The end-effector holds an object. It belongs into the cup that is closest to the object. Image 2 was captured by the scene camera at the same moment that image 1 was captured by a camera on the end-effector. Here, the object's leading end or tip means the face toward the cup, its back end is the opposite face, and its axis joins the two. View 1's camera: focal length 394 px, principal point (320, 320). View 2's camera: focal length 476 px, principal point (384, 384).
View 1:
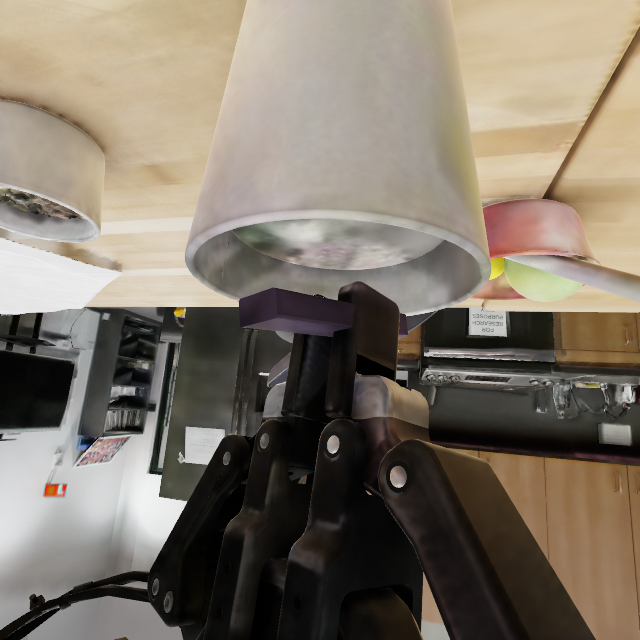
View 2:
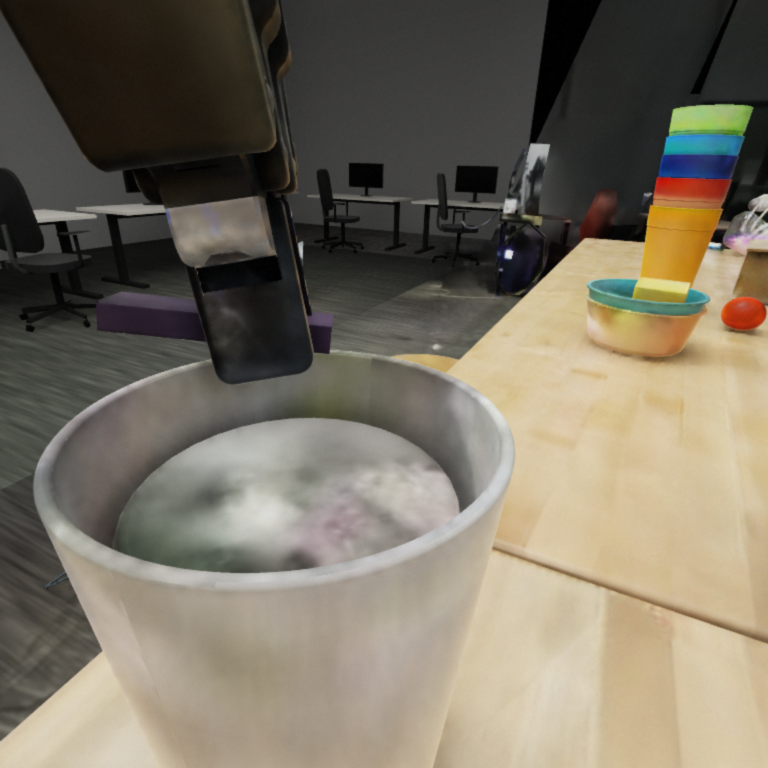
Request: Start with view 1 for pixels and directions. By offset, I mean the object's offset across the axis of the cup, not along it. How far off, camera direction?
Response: 24.9 mm too close to the camera.
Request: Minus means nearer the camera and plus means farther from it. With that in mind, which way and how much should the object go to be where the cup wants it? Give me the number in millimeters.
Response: +24.9 mm
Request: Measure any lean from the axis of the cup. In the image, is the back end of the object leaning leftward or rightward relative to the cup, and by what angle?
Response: Rightward, 7.0°
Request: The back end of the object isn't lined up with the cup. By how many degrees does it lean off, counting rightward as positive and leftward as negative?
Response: +7.0°
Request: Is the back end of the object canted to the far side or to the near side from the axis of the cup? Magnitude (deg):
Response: 1.4° to the far side
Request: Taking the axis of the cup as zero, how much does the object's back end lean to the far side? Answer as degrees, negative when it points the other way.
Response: 1.4
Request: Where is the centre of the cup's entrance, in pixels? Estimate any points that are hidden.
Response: (335, 282)
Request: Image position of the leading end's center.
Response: (333, 307)
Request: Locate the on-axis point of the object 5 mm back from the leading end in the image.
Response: (334, 324)
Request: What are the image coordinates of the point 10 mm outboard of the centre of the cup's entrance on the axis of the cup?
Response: (333, 310)
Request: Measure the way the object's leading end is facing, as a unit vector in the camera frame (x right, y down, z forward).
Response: [-0.06, -0.98, 0.19]
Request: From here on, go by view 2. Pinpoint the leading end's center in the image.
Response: (223, 336)
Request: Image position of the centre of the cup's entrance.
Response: (293, 420)
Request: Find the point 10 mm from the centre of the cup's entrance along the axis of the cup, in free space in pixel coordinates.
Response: (291, 381)
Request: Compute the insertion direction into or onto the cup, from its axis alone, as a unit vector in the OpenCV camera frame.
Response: [-0.03, 0.91, 0.41]
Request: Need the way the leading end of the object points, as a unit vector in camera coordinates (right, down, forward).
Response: [-0.12, 0.94, 0.33]
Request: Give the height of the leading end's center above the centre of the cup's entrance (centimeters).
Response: 1.51
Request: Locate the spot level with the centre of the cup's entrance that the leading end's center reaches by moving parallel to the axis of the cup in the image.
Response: (229, 391)
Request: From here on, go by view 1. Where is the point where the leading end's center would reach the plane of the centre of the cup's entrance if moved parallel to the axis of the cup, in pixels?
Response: (336, 256)
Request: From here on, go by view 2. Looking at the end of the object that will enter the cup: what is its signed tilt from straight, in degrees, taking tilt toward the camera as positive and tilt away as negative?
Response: 3.0°
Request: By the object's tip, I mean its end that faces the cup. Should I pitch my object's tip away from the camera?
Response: Yes.
